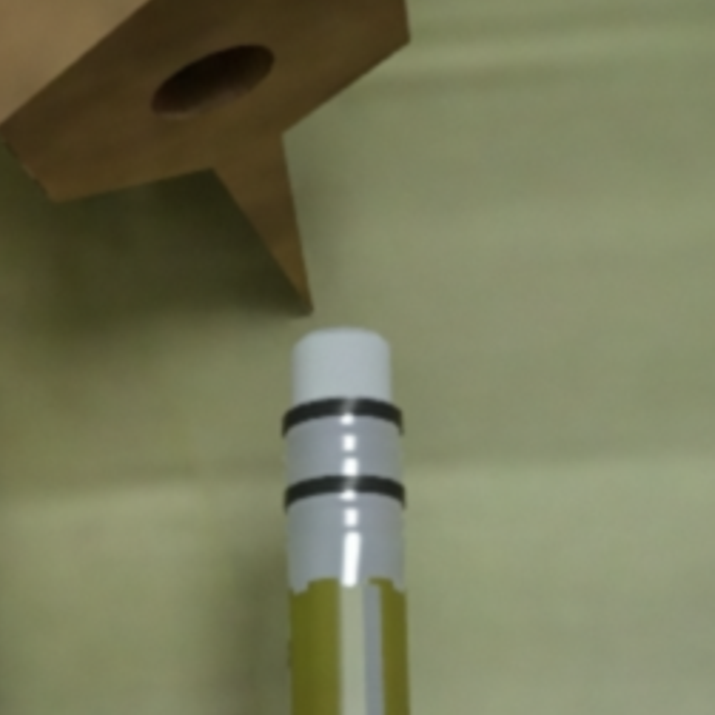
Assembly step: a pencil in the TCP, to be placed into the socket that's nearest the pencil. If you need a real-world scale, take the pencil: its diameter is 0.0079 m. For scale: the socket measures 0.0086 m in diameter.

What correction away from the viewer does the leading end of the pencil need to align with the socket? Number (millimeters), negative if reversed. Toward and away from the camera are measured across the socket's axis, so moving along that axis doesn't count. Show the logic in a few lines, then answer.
Leading end at (340, 342), socket at (212, 83)
Gap along the axis ≈ 17.8 mm
Pushed straight in, it lands at (242, 102)
Its miss has a component of 29.8 px away from the viewer
Scale that way ≈ 5.92 px/mm
Offset = 29.8 / 5.92 = 5.0 mm
So: -5.0
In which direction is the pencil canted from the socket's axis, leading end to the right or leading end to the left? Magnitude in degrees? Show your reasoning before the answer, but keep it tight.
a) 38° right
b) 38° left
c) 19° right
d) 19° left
Leading end at (340, 342)
20 mm back along its center line: (348, 635)
If it were straight, that would be at (453, 619)
The difference has a component of 102.5 px to the left
At about 15.45 px/mm, that's 102.5 / 15.45 = 6.6 mm
Its tail end leans asin(6.6 / 20) = 19° that way, so its leading end points to the right
So: c
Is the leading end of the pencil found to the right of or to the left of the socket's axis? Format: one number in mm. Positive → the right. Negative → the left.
1.4
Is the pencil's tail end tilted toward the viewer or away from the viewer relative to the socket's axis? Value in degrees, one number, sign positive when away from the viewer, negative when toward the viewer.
-9
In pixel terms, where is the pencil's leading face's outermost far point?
(344, 359)
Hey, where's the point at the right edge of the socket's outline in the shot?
(274, 54)
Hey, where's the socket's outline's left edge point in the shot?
(151, 111)
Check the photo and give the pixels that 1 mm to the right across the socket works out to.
15.6
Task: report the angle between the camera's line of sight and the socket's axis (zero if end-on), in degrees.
68°
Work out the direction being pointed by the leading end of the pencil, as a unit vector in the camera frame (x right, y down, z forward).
[-0.01, -0.98, 0.18]
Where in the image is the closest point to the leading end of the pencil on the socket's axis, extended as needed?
(313, 333)
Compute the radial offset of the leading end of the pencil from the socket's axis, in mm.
5.2 mm
